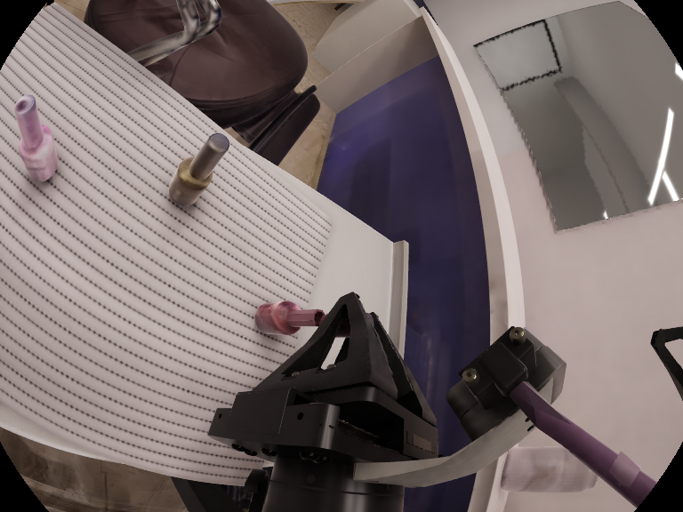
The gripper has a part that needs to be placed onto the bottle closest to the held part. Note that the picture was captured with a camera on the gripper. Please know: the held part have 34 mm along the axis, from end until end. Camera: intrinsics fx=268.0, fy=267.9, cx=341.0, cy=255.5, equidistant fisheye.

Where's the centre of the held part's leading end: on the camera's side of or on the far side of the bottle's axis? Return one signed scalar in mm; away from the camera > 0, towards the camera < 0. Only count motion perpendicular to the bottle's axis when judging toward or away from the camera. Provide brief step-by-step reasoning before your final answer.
Leading end at (327, 325), bottle at (319, 318)
Gap along the axis ≈ 4.3 mm
Pushed straight on, it lands at (323, 325)
Its miss has a component of 3.6 px away from the camera
Scale that way ≈ 1.1 px/mm
Offset = 3.6 / 1.1 = 3.3 mm
So: +3.3
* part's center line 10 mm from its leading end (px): (338, 325)
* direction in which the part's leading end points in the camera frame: [-0.73, 0.19, 0.66]
